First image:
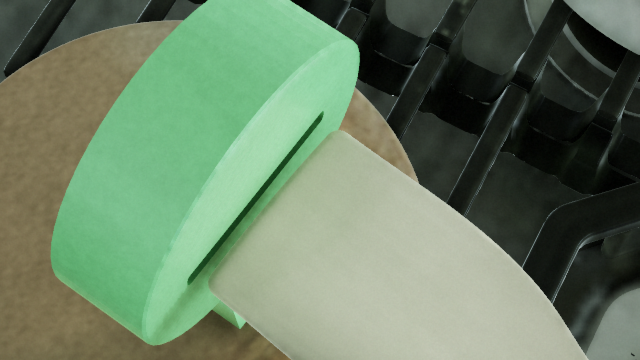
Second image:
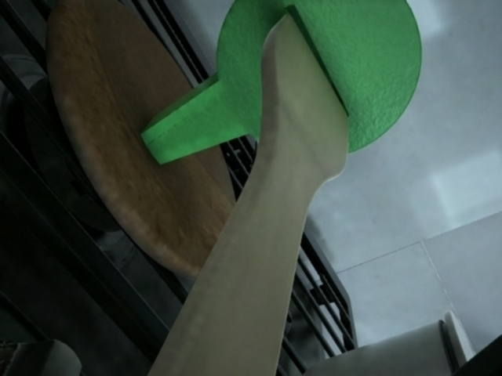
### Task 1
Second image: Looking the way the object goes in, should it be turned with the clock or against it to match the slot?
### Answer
With it

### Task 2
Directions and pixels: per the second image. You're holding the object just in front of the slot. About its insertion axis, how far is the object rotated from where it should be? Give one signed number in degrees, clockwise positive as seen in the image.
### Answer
-2.9°

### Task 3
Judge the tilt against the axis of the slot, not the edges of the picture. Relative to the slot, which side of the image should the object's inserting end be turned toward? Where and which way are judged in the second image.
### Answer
Left

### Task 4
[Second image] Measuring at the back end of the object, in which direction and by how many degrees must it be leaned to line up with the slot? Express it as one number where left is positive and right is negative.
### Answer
-5.7°
